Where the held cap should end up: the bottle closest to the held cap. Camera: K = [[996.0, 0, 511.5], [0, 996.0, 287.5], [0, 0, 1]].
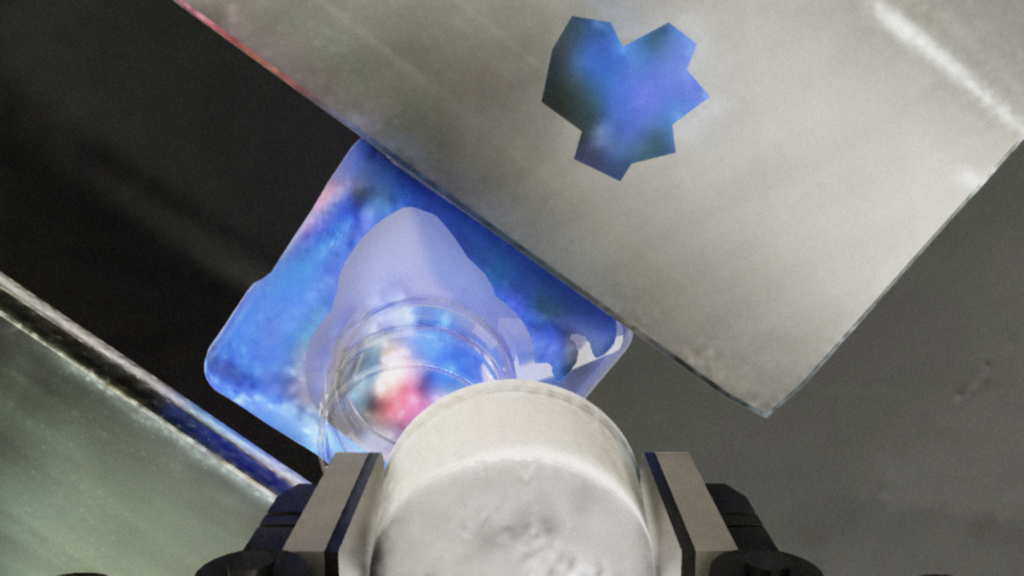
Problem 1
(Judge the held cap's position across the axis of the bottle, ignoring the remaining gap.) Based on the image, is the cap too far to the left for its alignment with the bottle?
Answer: No
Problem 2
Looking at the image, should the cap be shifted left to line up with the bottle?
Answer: Yes
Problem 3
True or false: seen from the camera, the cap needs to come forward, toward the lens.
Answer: False
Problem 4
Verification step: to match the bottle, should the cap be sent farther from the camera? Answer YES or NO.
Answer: YES
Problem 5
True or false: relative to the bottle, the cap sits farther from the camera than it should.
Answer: False
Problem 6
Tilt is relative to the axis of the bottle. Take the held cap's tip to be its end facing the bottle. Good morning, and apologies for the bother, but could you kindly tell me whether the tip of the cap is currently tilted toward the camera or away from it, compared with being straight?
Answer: Toward
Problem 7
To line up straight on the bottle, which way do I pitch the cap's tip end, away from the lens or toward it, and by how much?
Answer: Away from the lens, 3°
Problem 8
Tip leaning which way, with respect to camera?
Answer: Toward the camera.
